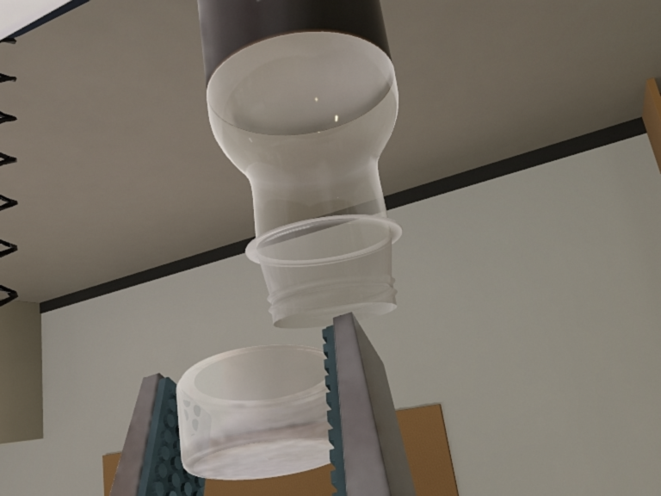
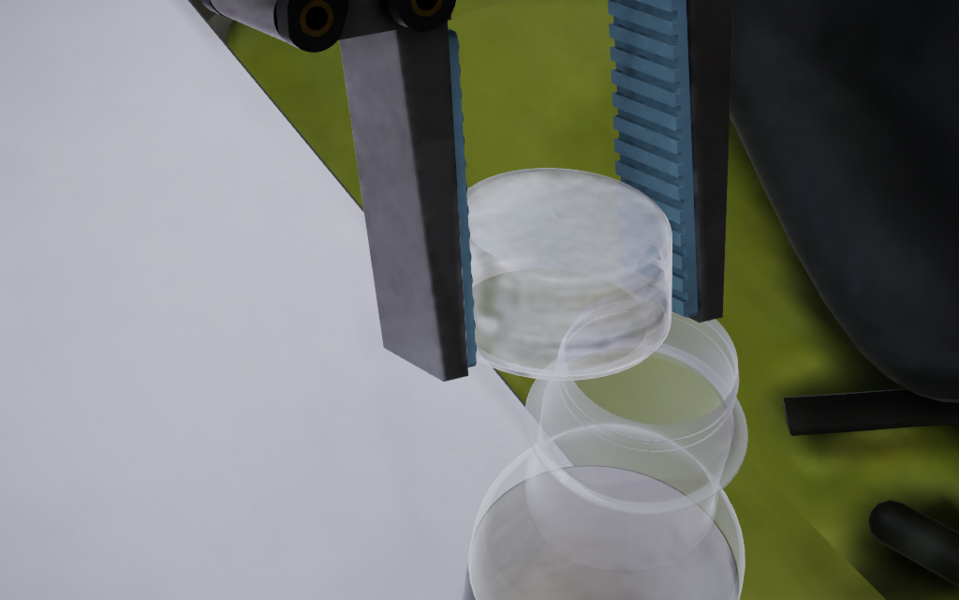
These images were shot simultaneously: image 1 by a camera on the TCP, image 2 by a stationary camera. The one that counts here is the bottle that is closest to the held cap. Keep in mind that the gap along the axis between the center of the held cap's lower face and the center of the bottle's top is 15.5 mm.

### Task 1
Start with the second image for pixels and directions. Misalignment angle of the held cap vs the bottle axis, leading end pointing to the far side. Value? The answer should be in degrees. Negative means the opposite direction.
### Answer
-16

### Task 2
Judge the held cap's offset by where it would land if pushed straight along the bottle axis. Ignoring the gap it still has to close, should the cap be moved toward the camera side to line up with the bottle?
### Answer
No

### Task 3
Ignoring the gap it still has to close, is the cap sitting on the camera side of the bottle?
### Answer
Yes

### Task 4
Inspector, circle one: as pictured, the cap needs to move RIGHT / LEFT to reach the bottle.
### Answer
Right

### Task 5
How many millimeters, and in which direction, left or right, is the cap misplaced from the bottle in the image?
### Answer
18.9 mm, left

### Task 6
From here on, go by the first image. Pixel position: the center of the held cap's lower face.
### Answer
(263, 377)

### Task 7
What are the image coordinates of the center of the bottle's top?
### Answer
(333, 304)

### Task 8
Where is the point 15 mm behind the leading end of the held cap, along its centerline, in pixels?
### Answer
(268, 438)

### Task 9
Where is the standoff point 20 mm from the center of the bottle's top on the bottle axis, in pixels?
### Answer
(346, 383)

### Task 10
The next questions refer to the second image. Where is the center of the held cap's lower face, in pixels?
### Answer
(552, 318)

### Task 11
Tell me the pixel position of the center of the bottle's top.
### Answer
(649, 367)

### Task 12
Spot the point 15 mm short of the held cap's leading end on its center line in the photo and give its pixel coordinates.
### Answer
(557, 246)

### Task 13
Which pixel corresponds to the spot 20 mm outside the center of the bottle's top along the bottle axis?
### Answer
(665, 294)

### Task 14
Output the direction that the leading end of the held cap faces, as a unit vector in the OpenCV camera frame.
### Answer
[-0.06, 0.85, 0.53]

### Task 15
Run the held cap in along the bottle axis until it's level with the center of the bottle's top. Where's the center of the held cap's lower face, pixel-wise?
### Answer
(541, 374)

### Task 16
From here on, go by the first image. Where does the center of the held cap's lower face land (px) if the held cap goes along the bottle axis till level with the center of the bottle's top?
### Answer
(256, 316)

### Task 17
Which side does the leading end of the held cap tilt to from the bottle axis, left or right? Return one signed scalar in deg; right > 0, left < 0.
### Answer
1
